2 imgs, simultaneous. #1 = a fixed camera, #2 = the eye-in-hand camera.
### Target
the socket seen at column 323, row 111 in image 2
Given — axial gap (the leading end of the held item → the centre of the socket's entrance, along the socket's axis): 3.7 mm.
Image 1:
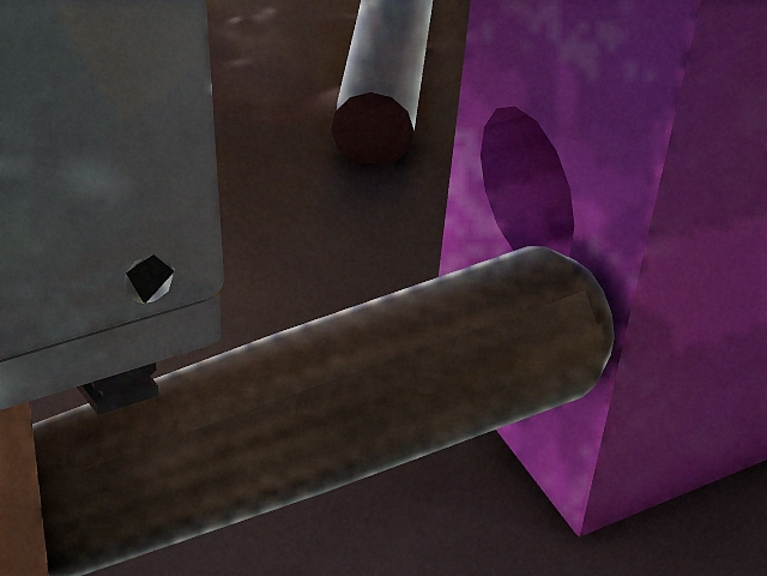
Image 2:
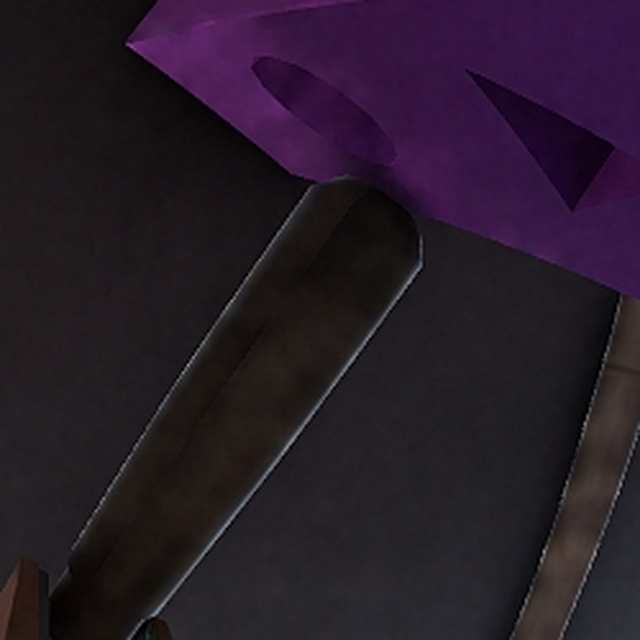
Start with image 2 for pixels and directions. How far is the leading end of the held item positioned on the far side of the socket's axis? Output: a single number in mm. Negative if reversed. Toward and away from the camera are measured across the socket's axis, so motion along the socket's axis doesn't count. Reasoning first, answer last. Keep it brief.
Image 2: leading end at [381, 203], socket at [323, 111]
Image 1: leading end at [582, 311], socket at [525, 189]
Let g be the gap along the axis, d the offset away from image 2's camera, and s the offset to the right in image 2
s ≈ 20.0 mm
In image 2 it looks 8.5 mm out along the axis: 0.96 g + 0.28 d - 0.02 s = 8.5
In image 1 it looks 24.3 mm across the axis (down is positive): 0.96 d + 0.28 s = 24.3
Solving: g = 3.6 mm, d = 19.5 mm
=> 19.5

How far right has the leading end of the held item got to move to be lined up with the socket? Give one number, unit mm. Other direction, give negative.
-20.0

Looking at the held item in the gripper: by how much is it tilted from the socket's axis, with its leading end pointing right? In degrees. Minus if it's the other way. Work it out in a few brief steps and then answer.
Leading end at [381, 203]
50 mm back along its center line: [247, 392]
If it were straight, that would be at [244, 390]
The difference has a component of 3.1 px right
At about 4.67 px/mm, that's 3.1 / 4.67 = 0.7 mm
Its rear end leans asin(0.7 / 50) = 1° that way, so its leading end points left
=> -1
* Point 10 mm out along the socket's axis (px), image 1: [480, 203]
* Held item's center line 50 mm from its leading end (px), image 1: [340, 398]
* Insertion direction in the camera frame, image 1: [0.88, -0.29, 0.39]
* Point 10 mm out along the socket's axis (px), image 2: [293, 152]
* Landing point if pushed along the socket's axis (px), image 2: [391, 190]
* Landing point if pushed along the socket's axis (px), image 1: [598, 306]
